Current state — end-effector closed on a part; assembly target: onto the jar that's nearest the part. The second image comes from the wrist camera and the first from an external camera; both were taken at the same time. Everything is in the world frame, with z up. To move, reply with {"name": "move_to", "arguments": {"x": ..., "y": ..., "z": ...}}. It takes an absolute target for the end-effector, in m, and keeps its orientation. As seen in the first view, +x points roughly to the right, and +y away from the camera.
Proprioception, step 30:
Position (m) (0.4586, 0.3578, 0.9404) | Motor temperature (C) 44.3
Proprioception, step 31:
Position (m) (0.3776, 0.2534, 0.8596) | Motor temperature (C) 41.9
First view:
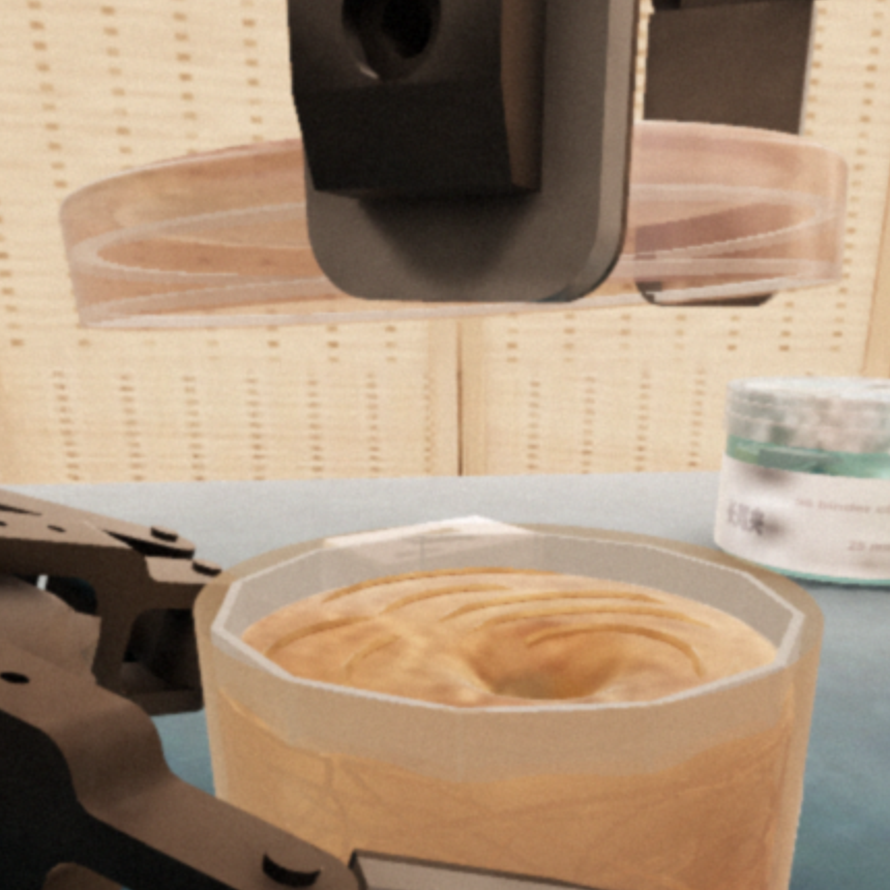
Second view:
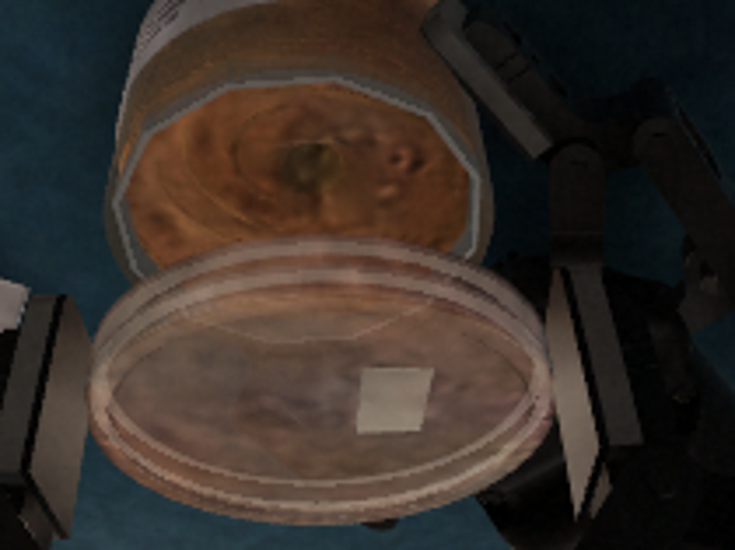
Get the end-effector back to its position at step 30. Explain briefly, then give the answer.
Now at (0.3776, 0.2534, 0.8596)
Move by (0.0810, 0.1044, 0.0808)
x: 0.3776 + 0.0810 = 0.4586
y: 0.2534 + 0.1044 = 0.3578
z: 0.8596 + 0.0808 = 0.9404
Answer: {"name": "move_to", "arguments": {"x": 0.4586, "y": 0.3578, "z": 0.9404}}

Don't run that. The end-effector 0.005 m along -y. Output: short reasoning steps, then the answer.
Now at (0.3776, 0.2534, 0.8596)
Move by (0.0000, -0.0050, 0.0000)
x: 0.3776 + 0.0000 = 0.3776
y: 0.2534 - 0.0050 = 0.2484
z: 0.8596 + 0.0000 = 0.8596
Answer: {"name": "move_to", "arguments": {"x": 0.3776, "y": 0.2484, "z": 0.8596}}
